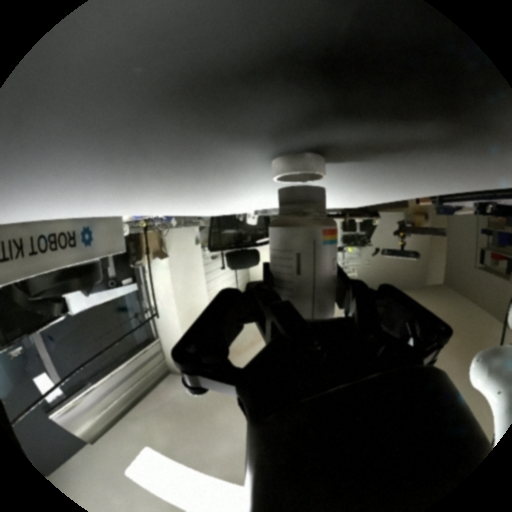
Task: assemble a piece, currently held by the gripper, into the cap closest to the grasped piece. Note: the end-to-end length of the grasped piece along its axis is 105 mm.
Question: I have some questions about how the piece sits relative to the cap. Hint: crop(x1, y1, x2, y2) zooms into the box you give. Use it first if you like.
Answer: crop(210, 150, 420, 360)
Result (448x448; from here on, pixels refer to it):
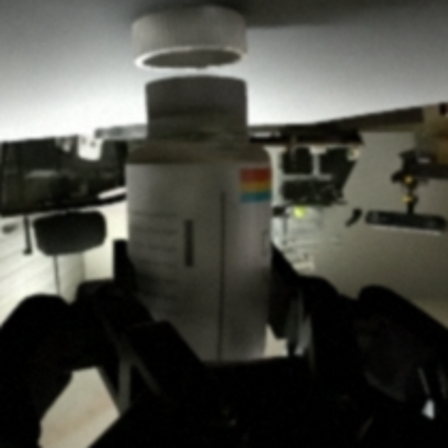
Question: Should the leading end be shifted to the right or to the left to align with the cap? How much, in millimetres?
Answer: Left, 0.8 mm
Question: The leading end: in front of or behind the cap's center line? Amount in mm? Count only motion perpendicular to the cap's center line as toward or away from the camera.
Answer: Hard to tell from this view: somewhere between 6.0 mm in front and 11.0 mm behind. A closer look or another angle would help.
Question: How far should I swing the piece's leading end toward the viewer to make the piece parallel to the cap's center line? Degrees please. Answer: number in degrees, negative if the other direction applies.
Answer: 1.3
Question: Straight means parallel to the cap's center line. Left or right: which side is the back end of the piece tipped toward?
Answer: Left
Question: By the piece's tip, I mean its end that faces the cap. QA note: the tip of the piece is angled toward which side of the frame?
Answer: Right
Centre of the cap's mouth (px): (191, 60)
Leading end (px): (195, 84)
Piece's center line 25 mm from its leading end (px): (198, 157)
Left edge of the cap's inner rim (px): (141, 63)
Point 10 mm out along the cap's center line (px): (193, 87)
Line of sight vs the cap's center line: 78.8 degrees
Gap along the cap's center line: 9.3 mm
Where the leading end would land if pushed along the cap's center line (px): (193, 58)
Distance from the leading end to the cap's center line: 3.1 mm
